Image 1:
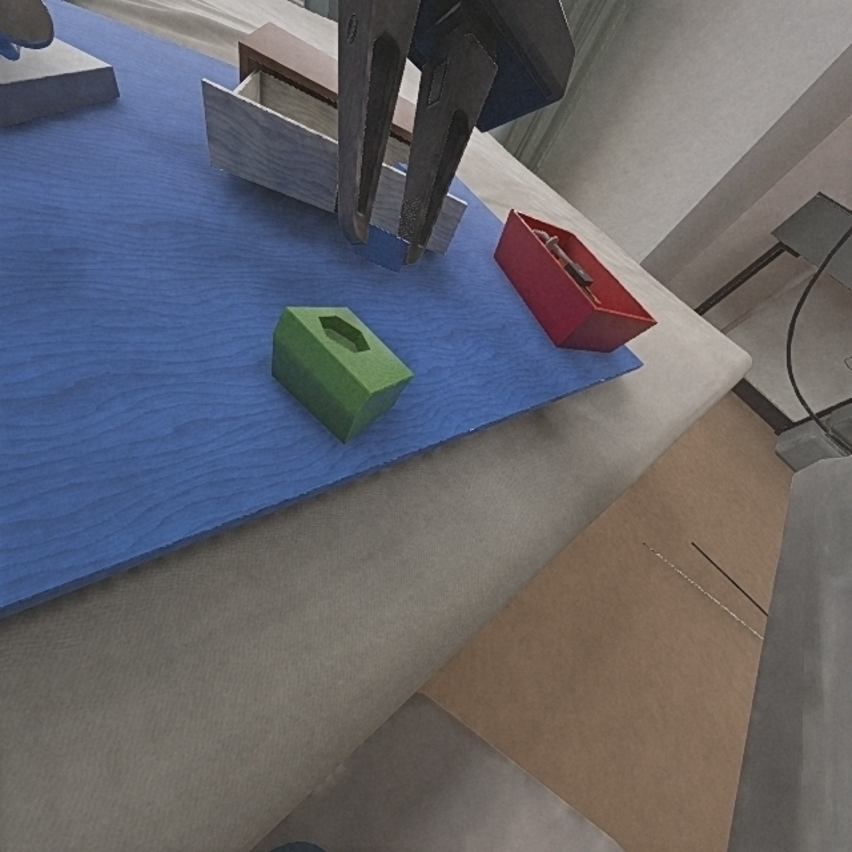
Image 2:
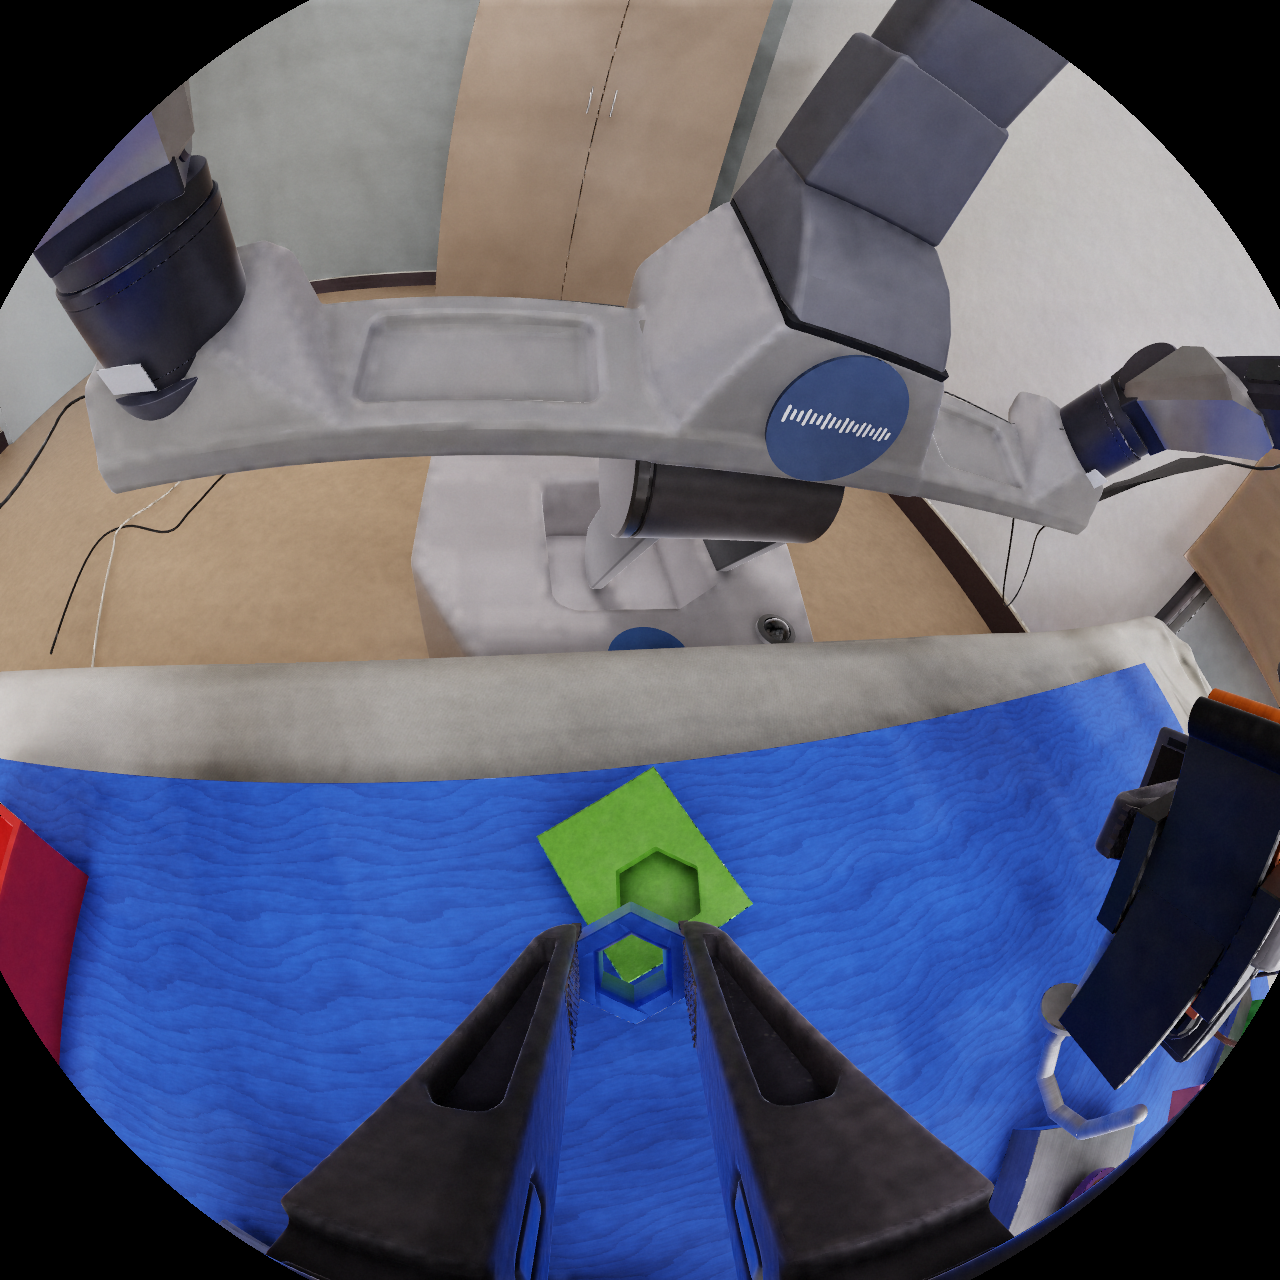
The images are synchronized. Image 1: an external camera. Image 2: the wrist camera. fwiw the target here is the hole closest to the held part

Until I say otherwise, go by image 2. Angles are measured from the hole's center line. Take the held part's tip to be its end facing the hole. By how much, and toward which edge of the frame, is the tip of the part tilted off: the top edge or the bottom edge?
14° toward the top edge

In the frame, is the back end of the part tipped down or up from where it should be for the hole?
down

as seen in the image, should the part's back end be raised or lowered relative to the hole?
it should be raised.

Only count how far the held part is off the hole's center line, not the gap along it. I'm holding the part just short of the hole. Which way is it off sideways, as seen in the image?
Left.

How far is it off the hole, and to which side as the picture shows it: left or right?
3 mm to the left

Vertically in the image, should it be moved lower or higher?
Higher

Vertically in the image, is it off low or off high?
Low

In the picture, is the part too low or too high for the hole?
It's too low in the picture.

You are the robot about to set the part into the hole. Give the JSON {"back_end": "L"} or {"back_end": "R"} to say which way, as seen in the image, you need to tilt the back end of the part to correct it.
{"back_end": "L"}

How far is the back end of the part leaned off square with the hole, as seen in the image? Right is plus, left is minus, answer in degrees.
6°

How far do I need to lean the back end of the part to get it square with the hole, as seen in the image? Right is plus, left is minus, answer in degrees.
-6°
